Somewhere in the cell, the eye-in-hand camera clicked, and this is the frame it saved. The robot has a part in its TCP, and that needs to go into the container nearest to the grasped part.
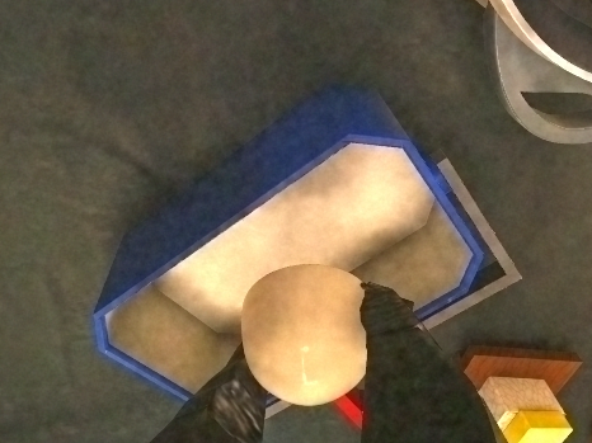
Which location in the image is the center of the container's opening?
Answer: (289, 303)
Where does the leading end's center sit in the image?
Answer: (308, 308)
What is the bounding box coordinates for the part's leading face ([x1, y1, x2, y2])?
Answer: [243, 260, 373, 347]
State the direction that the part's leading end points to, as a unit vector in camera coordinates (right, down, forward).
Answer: [-0.04, -0.64, 0.76]
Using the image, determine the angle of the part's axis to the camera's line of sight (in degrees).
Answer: 50
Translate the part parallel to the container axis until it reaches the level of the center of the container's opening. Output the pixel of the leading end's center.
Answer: (304, 279)
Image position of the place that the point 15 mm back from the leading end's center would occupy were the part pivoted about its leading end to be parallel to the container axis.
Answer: (314, 347)
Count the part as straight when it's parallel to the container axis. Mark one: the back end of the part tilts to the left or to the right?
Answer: left
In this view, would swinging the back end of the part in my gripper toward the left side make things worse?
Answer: Yes
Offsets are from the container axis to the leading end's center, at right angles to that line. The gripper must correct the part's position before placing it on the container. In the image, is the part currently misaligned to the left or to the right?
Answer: To the right
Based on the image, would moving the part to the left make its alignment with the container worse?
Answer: No
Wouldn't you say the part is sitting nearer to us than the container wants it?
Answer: Yes
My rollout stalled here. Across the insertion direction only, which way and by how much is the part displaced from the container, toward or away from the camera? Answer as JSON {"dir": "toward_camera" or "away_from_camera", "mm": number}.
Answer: {"dir": "toward_camera", "mm": 9.8}
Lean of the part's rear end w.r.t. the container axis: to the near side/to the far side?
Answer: Far side
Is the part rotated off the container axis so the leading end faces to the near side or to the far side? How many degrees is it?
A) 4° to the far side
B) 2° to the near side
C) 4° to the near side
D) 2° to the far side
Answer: C
